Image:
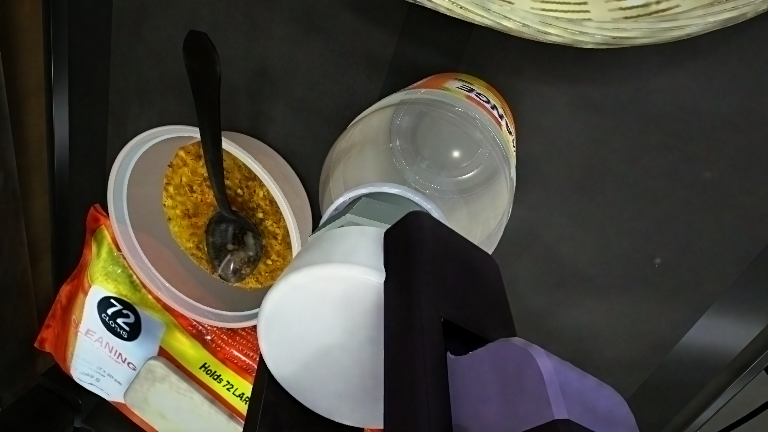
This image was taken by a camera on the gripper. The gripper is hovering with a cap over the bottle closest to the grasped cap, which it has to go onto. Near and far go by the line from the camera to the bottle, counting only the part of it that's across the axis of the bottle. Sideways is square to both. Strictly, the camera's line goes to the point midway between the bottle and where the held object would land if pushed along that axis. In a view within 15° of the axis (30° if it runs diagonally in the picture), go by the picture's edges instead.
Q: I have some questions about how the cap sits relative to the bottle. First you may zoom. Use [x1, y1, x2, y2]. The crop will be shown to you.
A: [200, 112, 520, 432]
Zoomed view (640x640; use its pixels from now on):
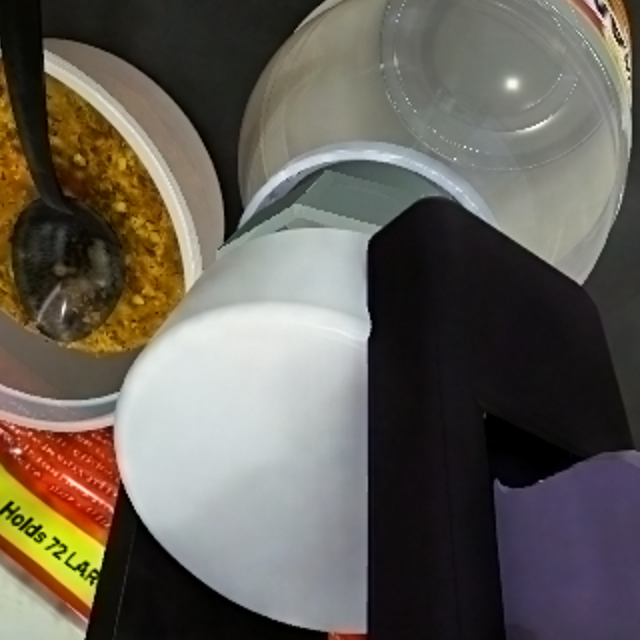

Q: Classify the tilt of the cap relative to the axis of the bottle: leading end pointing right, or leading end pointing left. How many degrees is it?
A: Left, 3 degrees

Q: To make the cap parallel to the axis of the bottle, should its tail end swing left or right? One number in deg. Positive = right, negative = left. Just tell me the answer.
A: -3

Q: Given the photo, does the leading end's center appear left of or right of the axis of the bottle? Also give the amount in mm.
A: Right, 4 mm

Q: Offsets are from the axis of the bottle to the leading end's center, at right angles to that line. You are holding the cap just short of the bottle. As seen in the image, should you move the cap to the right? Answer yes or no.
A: No

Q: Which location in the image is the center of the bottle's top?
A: [326, 331]

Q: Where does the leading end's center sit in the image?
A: [341, 387]

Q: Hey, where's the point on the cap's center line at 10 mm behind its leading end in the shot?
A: [311, 457]

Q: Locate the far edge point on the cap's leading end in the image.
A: [274, 498]

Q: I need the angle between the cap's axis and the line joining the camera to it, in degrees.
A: 39 degrees

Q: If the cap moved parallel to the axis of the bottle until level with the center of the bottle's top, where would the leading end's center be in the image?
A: [368, 337]

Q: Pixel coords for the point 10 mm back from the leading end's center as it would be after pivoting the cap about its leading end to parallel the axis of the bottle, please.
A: [306, 453]

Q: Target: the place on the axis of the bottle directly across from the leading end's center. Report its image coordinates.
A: [296, 379]
